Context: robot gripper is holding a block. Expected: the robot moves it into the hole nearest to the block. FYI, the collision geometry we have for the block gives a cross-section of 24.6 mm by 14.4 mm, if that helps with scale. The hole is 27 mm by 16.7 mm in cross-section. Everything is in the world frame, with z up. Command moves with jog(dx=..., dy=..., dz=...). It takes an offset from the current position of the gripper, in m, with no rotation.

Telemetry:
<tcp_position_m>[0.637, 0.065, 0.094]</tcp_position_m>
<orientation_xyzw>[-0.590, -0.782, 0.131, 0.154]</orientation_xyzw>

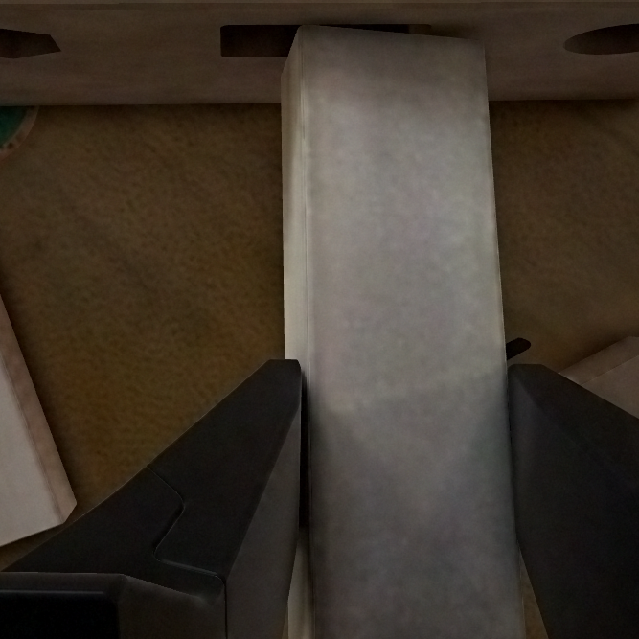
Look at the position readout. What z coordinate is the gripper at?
0.094 m
